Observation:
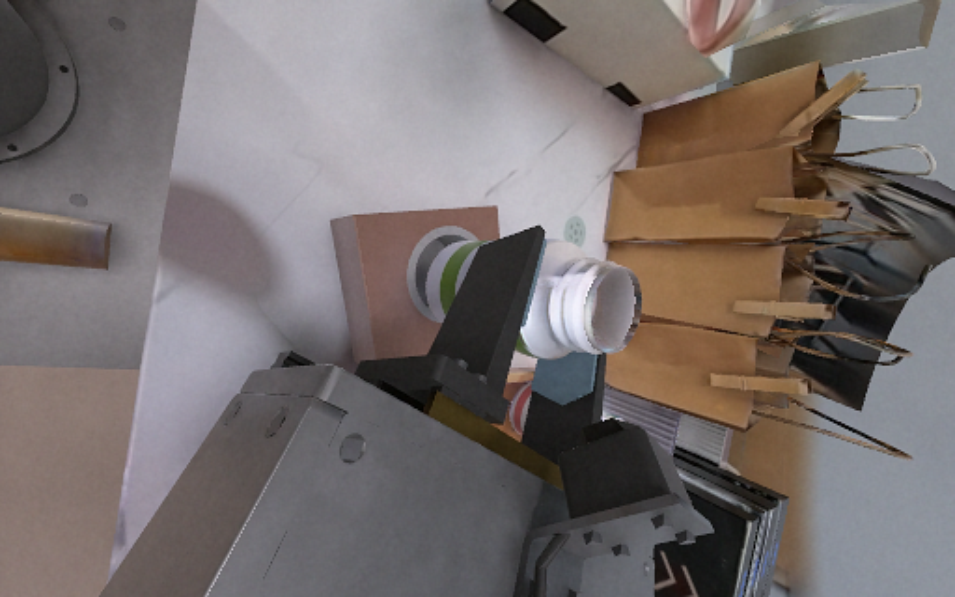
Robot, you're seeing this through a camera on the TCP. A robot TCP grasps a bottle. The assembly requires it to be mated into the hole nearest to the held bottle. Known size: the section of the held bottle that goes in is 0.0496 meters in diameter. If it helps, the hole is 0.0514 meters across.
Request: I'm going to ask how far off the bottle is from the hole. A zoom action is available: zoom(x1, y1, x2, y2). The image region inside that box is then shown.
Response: zoom(320, 130, 660, 470)
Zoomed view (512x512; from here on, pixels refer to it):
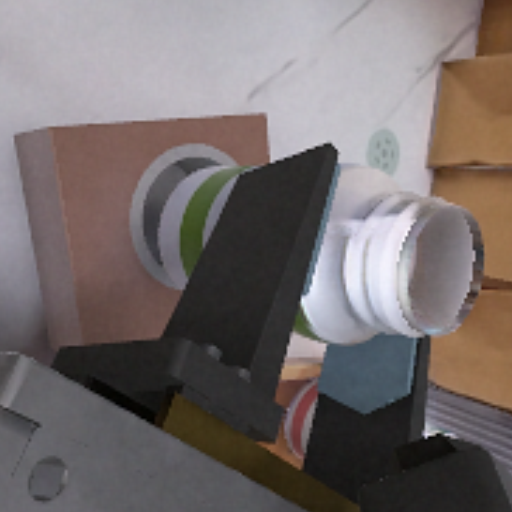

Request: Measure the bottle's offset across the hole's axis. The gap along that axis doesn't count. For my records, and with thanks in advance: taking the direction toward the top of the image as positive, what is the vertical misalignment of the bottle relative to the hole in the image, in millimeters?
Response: -4.8 mm

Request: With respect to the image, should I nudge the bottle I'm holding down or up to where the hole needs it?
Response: up

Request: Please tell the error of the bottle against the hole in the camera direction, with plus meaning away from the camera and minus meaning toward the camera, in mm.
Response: -8.6 mm

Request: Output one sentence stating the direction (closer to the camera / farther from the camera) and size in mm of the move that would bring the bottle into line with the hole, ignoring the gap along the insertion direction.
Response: Move it 8.6 mm farther from the camera.

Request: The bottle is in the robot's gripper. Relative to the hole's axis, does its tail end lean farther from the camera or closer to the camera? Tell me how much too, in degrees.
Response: 1° closer

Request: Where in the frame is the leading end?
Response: (213, 233)

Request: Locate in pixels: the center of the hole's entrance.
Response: (197, 218)

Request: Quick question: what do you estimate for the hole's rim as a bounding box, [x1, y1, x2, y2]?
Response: [142, 156, 245, 279]

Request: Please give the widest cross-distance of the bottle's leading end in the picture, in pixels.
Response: 128

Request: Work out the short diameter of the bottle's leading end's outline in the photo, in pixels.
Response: 105

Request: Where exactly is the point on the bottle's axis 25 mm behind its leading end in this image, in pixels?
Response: (255, 239)

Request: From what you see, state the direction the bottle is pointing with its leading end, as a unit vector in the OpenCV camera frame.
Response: [-0.59, -0.12, 0.80]

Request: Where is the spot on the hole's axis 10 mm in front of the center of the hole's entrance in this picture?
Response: (210, 220)

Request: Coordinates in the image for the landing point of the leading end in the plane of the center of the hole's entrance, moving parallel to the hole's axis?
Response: (178, 227)

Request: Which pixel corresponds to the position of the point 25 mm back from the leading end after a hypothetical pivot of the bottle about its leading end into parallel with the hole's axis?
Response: (255, 239)
